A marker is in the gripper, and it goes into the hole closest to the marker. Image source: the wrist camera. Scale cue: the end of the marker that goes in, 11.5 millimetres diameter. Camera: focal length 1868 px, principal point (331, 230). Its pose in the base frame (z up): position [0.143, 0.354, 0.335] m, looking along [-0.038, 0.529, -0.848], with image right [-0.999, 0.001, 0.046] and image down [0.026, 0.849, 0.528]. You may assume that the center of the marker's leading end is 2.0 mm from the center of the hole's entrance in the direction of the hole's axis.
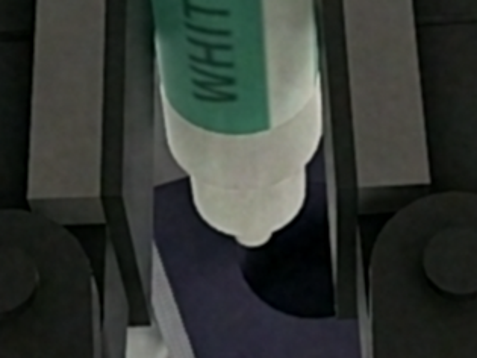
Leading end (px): (253, 241)
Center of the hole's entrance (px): (313, 249)
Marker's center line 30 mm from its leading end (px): (237, 55)
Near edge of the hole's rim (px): (313, 319)
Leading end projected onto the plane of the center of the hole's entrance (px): (253, 249)
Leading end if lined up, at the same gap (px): (313, 240)
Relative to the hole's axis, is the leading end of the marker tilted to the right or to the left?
Right
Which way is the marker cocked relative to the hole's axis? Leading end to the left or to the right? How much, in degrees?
Right, 2.0°
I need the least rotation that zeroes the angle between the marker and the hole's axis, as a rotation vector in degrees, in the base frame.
[-8, -1, -1]
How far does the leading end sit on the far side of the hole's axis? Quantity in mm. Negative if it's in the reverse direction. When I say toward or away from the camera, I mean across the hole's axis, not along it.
0.0
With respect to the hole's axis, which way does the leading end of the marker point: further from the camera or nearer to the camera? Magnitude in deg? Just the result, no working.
Nearer, 8.0°
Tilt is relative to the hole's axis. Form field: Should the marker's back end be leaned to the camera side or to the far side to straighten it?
The back end should be leaned 8.0° to the camera side.
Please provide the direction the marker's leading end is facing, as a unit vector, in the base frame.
[-0.03, 0.92, -0.40]
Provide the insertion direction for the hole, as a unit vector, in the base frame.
[0.00, 0.85, -0.52]
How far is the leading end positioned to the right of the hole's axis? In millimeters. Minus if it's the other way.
-6.3
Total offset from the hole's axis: 6.3 mm
